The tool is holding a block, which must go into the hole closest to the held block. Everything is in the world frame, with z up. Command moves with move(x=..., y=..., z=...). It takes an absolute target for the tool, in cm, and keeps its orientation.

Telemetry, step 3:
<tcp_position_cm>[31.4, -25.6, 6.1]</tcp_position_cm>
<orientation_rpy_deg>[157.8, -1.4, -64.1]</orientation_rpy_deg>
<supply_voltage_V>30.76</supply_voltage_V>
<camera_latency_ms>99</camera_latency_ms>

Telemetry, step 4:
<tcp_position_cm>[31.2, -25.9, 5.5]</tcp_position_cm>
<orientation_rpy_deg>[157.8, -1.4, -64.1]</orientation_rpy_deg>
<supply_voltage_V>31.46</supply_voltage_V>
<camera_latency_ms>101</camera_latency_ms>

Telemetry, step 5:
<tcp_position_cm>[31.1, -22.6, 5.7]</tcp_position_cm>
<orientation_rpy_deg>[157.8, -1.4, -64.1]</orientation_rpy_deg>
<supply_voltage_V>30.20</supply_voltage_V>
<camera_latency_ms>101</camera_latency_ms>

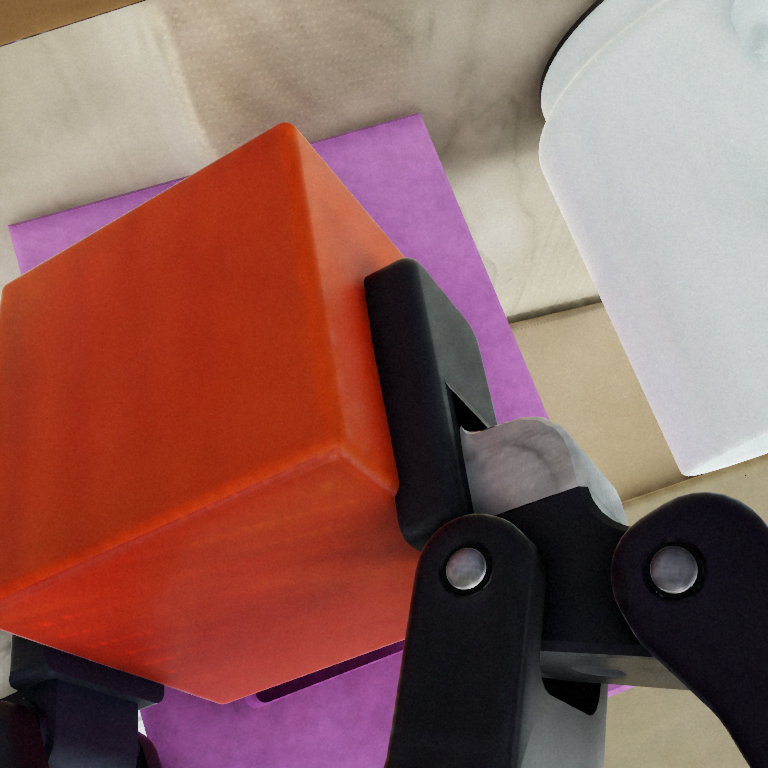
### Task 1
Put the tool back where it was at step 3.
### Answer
move(x=31.4, y=-25.6, z=6.1)

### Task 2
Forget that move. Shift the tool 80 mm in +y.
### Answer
move(x=31.1, y=-14.6, z=5.7)
